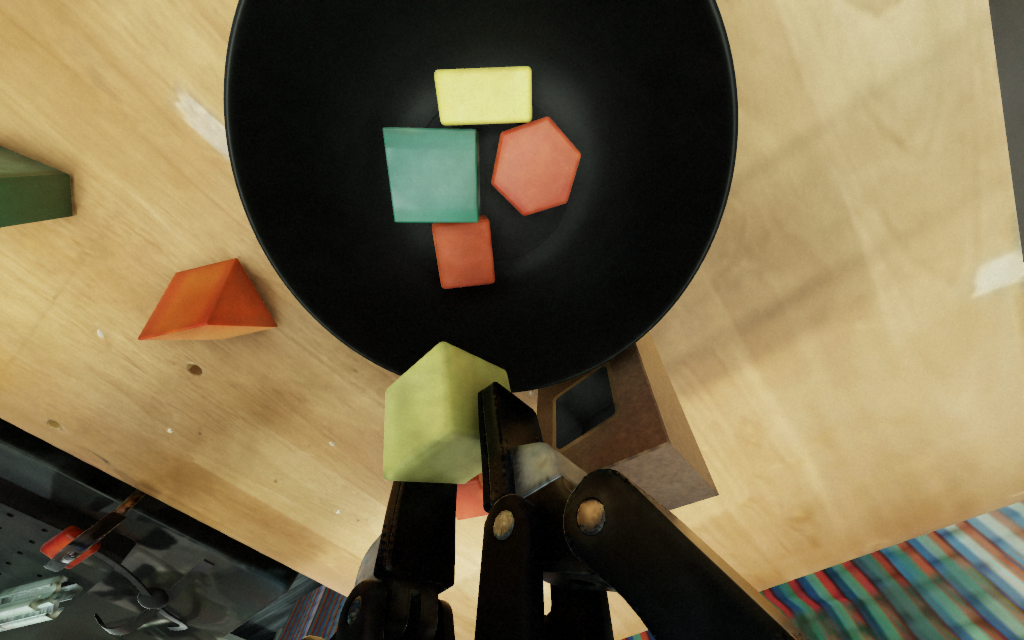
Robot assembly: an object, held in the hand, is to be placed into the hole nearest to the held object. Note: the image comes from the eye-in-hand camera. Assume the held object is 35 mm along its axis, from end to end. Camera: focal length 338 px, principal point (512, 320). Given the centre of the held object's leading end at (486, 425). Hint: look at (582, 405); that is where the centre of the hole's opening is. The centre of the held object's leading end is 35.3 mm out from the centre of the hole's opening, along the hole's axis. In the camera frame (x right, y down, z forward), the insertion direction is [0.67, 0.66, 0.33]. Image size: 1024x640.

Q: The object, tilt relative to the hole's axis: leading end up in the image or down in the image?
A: Up
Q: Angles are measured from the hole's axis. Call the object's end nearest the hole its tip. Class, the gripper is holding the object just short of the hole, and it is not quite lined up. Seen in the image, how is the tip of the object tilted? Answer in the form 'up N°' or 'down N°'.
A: up 12°
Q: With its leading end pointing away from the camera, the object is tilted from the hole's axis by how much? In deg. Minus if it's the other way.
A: 25
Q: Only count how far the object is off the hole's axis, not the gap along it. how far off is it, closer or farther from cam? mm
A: closer, 10.2 mm
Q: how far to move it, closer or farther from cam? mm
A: farther, 10.2 mm
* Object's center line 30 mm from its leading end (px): (422, 409)
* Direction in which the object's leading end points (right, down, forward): [0.59, 0.38, 0.71]
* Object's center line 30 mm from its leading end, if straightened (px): (424, 375)
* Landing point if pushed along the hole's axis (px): (547, 474)
